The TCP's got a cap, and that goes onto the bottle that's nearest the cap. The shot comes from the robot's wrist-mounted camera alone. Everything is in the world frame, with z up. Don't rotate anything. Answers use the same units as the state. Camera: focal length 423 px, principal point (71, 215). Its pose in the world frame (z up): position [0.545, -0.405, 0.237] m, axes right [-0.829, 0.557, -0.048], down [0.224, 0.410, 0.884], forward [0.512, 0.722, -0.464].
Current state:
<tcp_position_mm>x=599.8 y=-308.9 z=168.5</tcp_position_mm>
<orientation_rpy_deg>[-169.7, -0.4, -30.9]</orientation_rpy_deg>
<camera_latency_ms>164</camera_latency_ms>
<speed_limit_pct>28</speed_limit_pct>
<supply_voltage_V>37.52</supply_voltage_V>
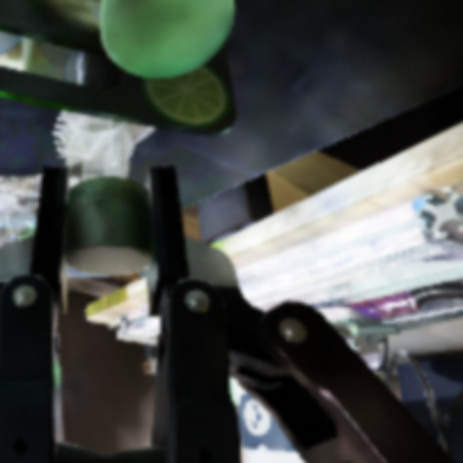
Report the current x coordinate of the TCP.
599.8

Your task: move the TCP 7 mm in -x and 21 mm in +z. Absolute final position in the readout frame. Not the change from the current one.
x=592.8 y=-308.9 z=189.5
